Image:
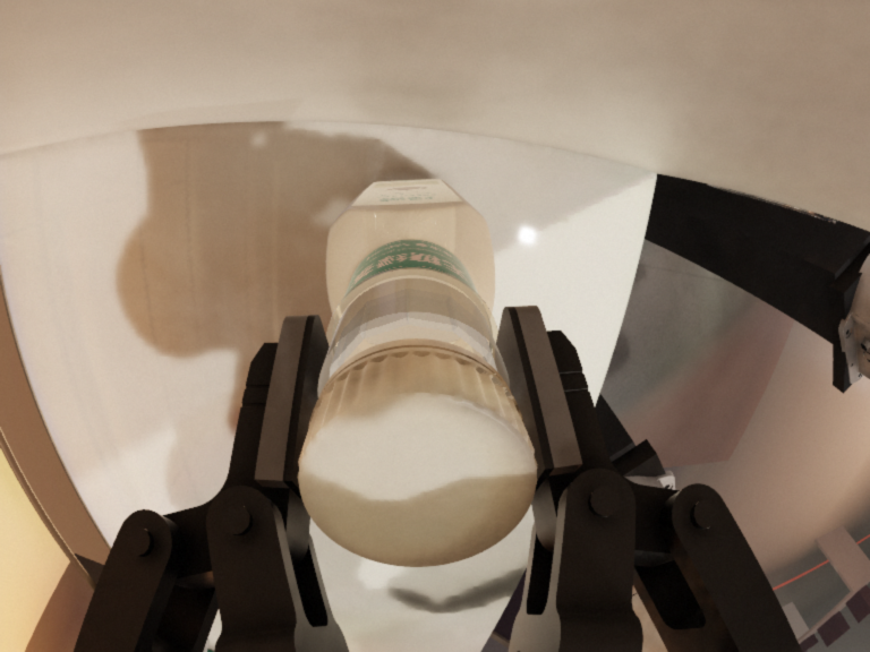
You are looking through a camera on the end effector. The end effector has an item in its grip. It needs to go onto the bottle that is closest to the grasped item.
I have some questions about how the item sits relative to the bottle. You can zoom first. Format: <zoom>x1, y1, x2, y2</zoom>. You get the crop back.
<zoom>230, 230, 580, 580</zoom>
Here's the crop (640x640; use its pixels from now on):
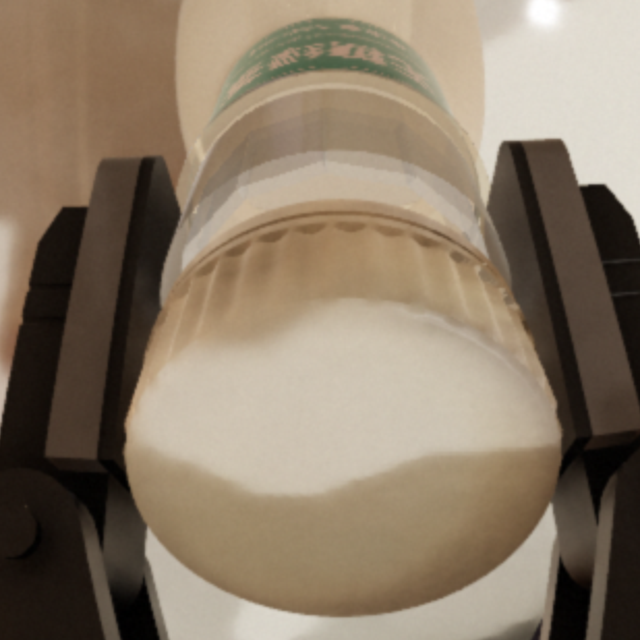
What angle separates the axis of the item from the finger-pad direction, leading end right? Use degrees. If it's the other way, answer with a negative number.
0
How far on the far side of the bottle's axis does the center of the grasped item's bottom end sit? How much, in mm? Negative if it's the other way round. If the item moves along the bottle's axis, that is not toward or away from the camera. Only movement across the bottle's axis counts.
5.9
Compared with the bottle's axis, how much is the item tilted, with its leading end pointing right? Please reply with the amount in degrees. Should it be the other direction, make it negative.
0
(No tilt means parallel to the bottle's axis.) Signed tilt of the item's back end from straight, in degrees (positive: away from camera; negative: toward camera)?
-5°
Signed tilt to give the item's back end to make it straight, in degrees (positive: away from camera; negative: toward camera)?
+5°
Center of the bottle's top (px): x=337, y=311
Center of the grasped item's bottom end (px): x=341, y=372
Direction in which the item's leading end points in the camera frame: [-0.06, -0.33, 0.94]
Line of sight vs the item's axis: 34°
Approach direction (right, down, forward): [-0.06, -0.41, 0.91]
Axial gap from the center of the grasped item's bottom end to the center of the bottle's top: 3.5 mm
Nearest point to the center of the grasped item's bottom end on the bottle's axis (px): x=338, y=329
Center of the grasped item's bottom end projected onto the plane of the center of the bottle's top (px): x=340, y=353
